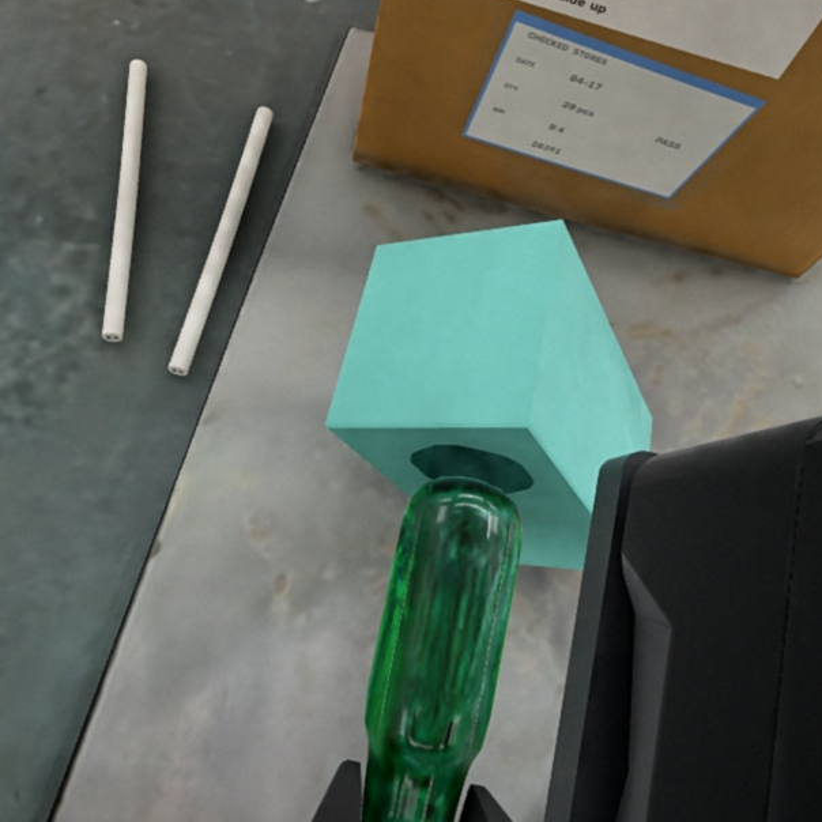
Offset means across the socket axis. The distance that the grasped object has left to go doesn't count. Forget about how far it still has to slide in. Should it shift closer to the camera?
No
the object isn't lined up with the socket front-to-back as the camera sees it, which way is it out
forward, toward the camera
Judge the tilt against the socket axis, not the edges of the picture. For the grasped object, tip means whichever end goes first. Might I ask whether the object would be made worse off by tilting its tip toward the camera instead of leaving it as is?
Yes
